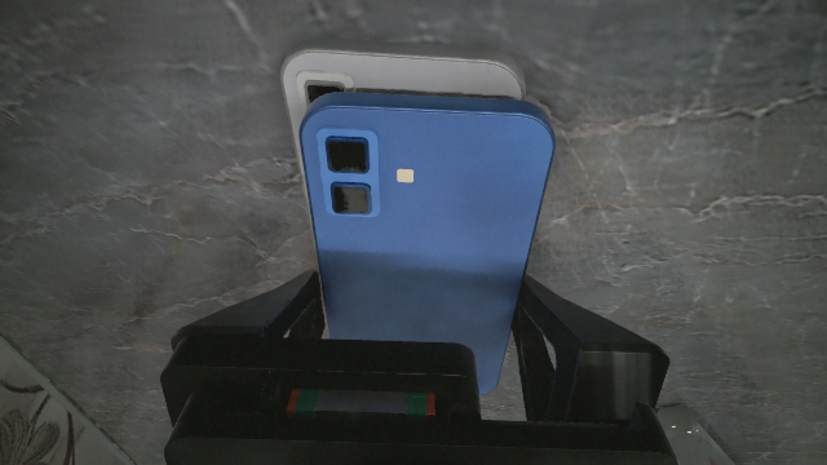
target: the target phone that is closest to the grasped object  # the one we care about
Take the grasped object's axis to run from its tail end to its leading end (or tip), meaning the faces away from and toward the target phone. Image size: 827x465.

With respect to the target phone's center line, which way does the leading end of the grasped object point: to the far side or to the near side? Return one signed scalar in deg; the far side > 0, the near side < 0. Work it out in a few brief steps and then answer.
Leading end at [421, 273]
10 mm back along its center line: [419, 294]
If it were straight, that would be at [418, 295]
The difference has a component of 1.0 px to the near side
At about 1.66 px/mm, that's 1.0 / 1.66 = 0.6 mm
Its tail end leans asin(0.6 / 10) = 3° that way, so its leading end points to the far side
Answer: 3
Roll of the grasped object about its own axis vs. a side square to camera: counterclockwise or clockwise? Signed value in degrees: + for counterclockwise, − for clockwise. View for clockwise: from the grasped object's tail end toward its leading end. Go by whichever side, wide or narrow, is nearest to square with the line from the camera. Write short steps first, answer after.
Across its leading end, its midline runs from [323, 268] to [519, 278]
Square to the camera, that would run from [323, 267] to [519, 279]
So it's rolled about 1° counterclockwise
Answer: 1
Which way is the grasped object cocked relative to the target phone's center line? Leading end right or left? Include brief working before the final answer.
Leading end at [421, 273]
10 mm back along its center line: [419, 294]
If it were straight, that would be at [418, 295]
The difference has a component of 1.7 px right
At about 2.84 px/mm, that's 1.7 / 2.84 = 0.6 mm
Its tail end leans asin(0.6 / 10) = 3° that way, so its leading end points left
Answer: Left
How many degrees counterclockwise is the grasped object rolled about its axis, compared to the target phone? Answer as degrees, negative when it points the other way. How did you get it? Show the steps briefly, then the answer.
Across its leading end, its midline runs from [323, 268] to [519, 278]
Matched to the target phone, that would run from [323, 268] to [519, 277]
So it's rolled about 1° clockwise
Answer: -1
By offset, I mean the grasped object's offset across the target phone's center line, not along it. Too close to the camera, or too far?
Too far.
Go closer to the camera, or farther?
Closer.
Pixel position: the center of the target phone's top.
[403, 235]
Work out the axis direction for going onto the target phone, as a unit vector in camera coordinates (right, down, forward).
[0.12, -0.74, 0.67]
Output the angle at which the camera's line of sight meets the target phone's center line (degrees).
49°
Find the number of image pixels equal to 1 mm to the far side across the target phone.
1.8
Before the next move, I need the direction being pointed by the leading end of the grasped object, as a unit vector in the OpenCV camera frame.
[0.05, -0.70, 0.71]
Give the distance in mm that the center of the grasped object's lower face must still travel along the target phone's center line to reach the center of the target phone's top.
12.0 mm
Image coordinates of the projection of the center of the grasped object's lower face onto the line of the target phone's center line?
[398, 259]
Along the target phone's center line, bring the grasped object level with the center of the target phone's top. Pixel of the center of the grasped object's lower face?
[424, 248]
